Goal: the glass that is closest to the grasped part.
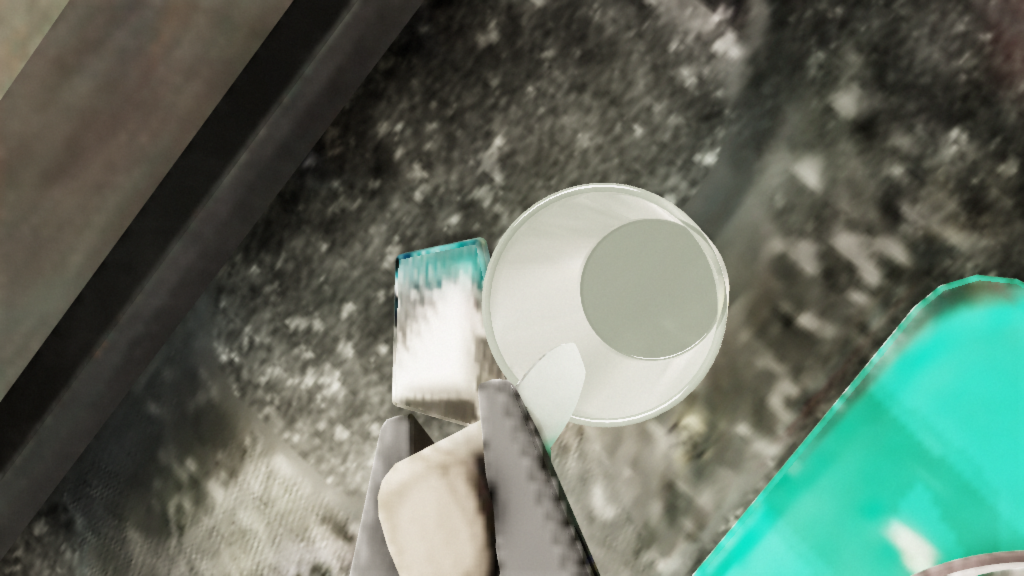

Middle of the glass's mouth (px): (600, 305)
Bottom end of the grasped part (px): (578, 358)
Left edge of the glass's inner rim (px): (489, 304)
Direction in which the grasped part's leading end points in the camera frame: [0.13, 0.01, 0.99]
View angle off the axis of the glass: 9.5°
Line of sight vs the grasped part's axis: 5.2°
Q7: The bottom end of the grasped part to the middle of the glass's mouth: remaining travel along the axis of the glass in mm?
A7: Can't tell exactly from nearly end-on: probably 0 to 6 mm. A look from the side would settle it.
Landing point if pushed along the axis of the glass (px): (580, 358)
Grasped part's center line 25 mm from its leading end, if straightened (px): (561, 368)
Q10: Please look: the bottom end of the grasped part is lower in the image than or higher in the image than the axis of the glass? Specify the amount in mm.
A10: 14 mm lower
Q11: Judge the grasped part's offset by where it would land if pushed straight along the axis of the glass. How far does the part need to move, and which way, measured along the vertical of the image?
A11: 14 mm toward the top
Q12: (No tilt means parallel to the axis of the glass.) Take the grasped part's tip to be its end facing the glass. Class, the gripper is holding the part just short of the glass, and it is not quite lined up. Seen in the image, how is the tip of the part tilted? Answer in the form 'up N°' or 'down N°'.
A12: down 2.5°
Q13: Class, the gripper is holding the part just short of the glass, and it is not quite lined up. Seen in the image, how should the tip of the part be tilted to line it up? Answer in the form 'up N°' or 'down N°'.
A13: up 2.5°
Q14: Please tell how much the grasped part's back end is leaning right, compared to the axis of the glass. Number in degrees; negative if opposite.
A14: 6.0
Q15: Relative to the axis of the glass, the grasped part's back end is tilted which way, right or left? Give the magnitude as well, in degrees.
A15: 6.0° right
